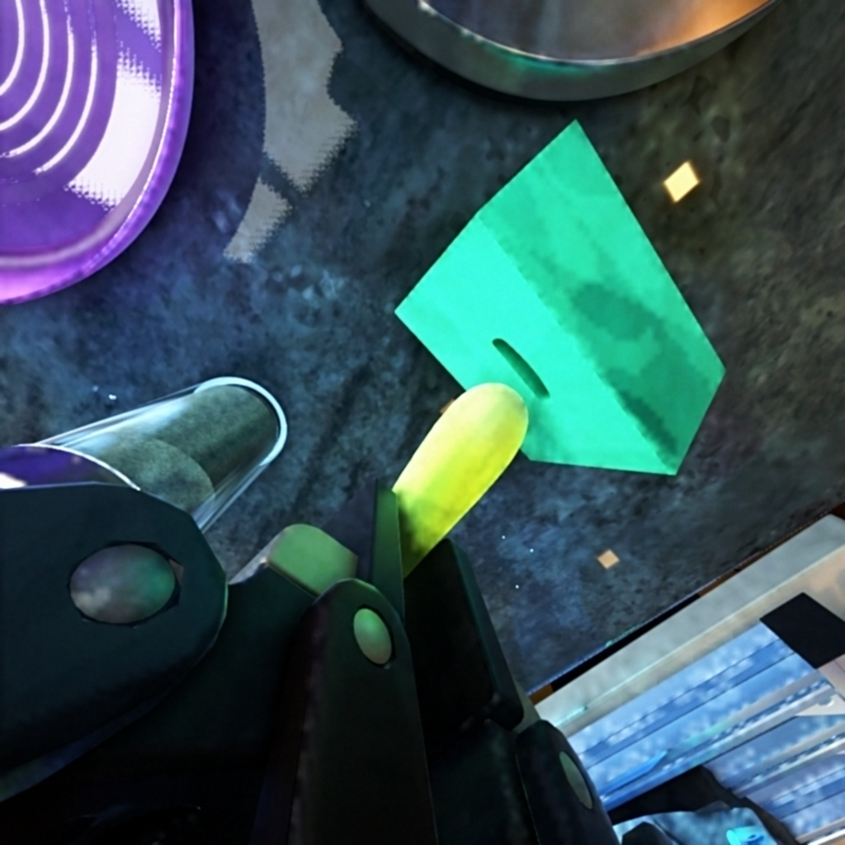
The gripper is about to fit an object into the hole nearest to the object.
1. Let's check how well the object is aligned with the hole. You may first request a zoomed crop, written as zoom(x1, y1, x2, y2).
zoom(320, 320, 610, 610)
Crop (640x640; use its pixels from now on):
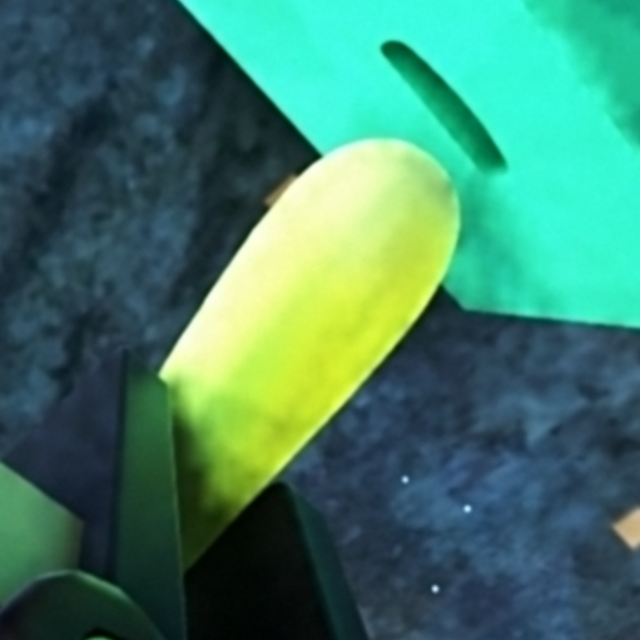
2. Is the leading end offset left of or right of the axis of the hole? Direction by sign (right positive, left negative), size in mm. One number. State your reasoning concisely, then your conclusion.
Leading end at (428, 160), hole at (449, 109)
Gap along the axis ≈ 7.5 mm
Pushed straight in, it lands at (461, 117)
Its miss has a component of 14.0 px right
Scale that way ≈ 8.35 px/mm
Offset = 14.0 / 8.35 = 1.7 mm
Final answer: 1.7
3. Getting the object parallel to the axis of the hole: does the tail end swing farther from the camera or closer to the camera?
closer
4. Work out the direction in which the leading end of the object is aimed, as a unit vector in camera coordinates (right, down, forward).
[0.61, -0.78, 0.15]
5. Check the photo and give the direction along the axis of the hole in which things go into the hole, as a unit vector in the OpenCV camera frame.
[0.62, -0.73, 0.29]
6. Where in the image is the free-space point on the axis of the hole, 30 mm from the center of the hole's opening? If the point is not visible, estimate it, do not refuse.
(306, 297)
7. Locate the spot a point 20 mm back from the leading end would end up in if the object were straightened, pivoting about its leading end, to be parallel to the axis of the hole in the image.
(331, 289)
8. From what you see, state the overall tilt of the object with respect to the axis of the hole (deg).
9
